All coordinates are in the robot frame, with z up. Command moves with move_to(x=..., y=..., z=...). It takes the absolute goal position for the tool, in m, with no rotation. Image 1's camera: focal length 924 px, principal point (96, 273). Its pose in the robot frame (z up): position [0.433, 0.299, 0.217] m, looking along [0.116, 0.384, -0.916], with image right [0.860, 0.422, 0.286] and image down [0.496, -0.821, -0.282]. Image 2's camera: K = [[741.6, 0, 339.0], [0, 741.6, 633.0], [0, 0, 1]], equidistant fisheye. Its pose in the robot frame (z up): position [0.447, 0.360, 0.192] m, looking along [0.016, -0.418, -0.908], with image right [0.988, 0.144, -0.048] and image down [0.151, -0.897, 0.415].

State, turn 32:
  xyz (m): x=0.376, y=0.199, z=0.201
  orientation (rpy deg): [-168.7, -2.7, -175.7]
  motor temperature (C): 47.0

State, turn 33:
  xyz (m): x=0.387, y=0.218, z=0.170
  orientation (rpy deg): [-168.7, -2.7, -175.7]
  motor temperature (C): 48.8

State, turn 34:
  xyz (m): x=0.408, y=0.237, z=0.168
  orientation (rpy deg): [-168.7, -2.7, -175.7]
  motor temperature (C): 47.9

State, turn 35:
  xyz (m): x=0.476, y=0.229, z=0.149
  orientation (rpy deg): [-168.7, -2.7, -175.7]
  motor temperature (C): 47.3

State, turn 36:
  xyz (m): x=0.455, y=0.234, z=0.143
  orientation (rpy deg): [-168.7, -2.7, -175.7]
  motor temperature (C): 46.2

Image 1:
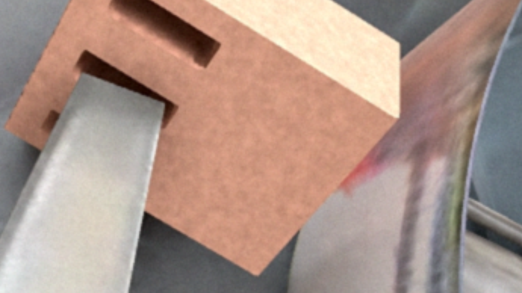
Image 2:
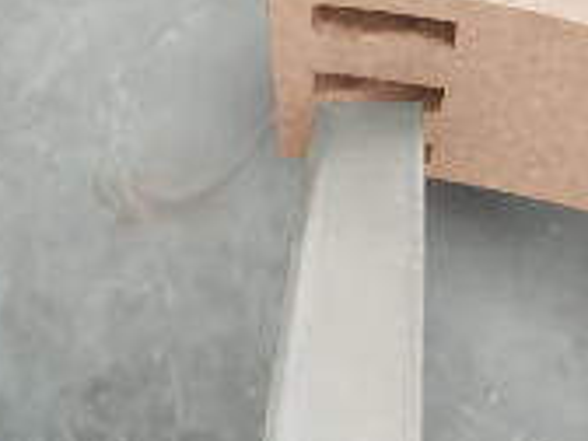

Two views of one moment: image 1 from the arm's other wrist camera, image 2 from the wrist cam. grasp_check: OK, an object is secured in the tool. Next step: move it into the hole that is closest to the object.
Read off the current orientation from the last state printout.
[-168.7, -2.7, -175.7]

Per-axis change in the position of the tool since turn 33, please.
x=0.068, y=0.016, z=-0.027

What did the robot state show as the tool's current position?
x=0.455, y=0.234, z=0.143

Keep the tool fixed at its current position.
move_to(x=0.455, y=0.234, z=0.143)
